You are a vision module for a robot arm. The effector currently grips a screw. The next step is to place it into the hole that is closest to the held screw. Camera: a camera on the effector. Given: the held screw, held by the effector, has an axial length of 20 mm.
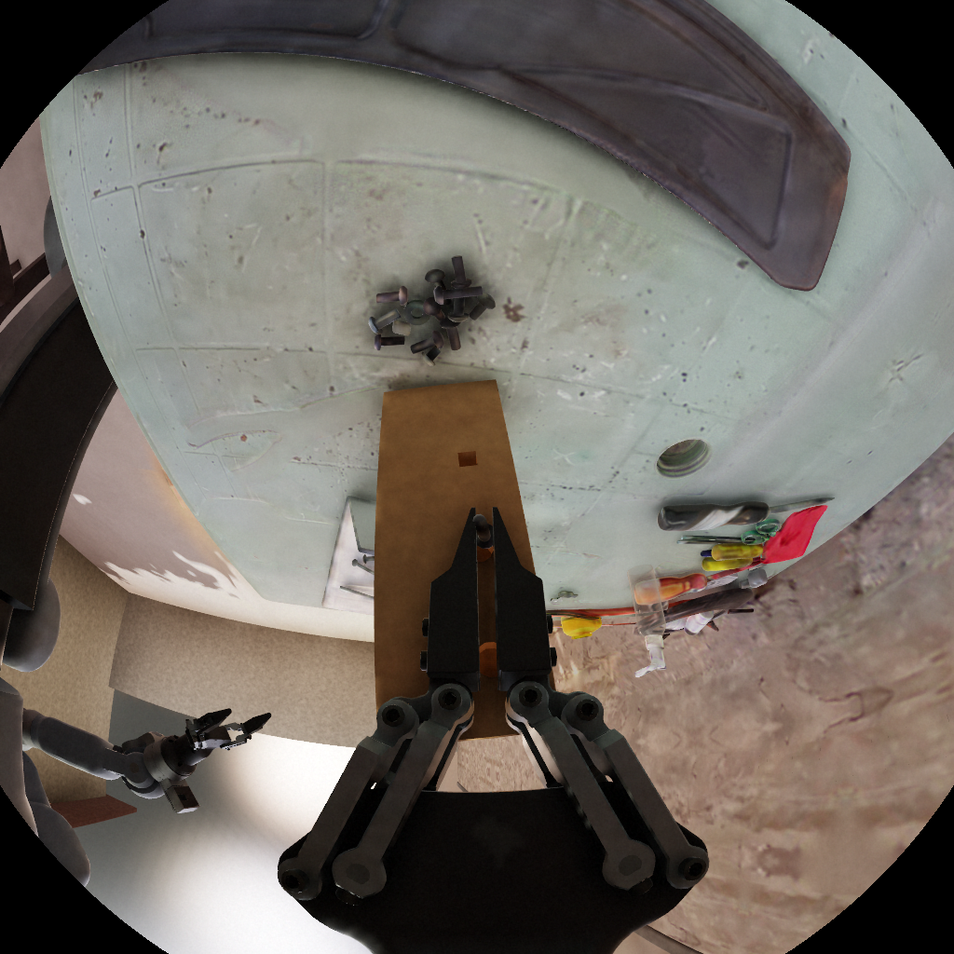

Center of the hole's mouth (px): [478, 547]
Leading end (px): [484, 537]
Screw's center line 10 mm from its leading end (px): [484, 530]
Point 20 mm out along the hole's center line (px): [475, 521]
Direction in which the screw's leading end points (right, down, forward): [0.04, 0.39, 0.92]
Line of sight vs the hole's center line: 26°
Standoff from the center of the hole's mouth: 4.1 mm
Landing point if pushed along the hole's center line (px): [485, 542]

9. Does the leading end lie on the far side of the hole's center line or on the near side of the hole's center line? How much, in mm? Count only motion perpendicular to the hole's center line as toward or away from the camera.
Far side, 1.9 mm

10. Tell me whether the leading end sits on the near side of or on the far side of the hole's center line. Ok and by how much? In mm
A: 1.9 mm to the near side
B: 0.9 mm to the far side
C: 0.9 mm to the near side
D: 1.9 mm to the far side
D

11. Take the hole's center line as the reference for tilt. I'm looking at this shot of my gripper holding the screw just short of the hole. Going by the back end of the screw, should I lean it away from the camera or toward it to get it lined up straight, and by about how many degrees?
Away from the camera, 13°

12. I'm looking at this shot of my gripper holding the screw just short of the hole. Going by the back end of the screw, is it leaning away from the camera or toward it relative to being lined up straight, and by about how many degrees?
Toward the camera, 13°
